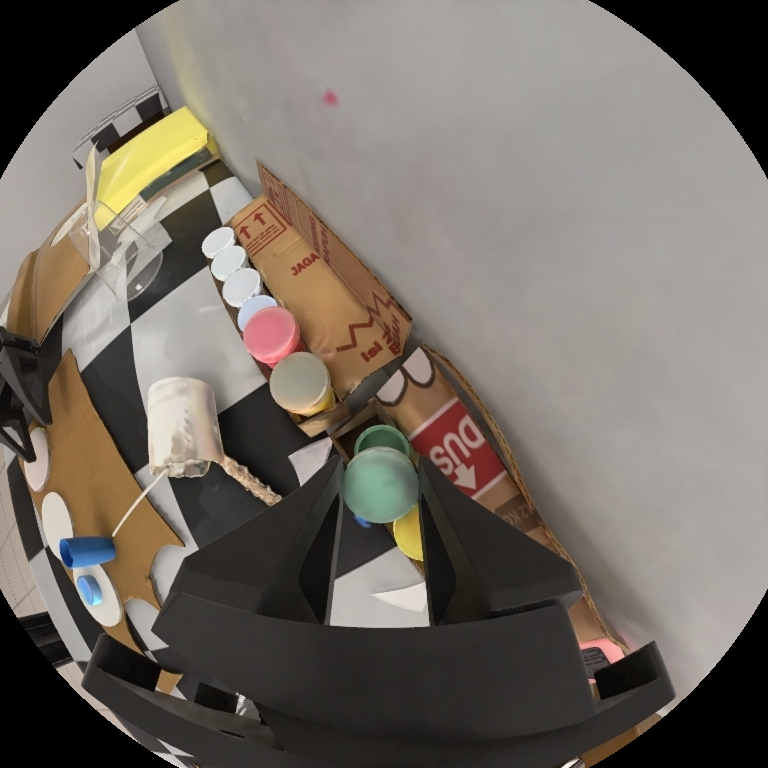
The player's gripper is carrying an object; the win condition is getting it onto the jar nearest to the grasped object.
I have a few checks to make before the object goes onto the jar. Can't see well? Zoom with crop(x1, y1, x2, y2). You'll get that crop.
crop(300, 410, 490, 600)
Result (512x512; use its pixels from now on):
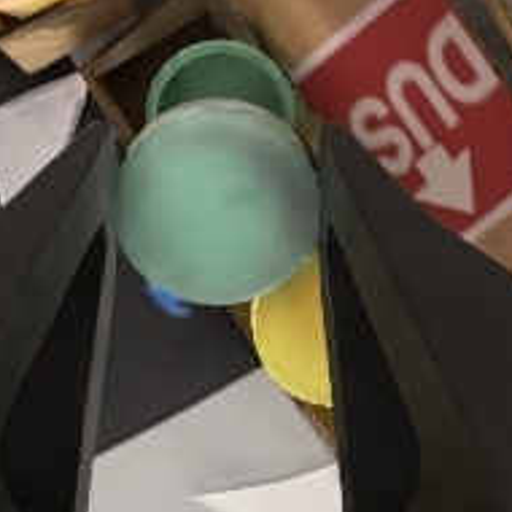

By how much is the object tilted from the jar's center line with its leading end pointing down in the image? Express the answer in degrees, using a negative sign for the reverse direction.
-14

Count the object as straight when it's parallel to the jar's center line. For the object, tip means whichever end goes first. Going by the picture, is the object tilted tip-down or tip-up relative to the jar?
tip-up

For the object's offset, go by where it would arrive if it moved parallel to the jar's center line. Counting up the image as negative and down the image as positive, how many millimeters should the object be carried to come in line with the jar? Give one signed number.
-14 mm

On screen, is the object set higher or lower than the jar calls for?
lower
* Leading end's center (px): (217, 194)
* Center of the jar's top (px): (220, 112)
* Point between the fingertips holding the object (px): (217, 154)
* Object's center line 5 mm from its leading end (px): (217, 203)
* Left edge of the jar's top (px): (145, 112)
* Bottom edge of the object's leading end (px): (217, 284)
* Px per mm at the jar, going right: 5.9

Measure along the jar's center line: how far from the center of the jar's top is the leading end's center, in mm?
Hard to tell from nearly end-on: roughly 3 to 17 mm. A side view would help.
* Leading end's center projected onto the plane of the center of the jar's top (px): (218, 192)
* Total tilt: 14°
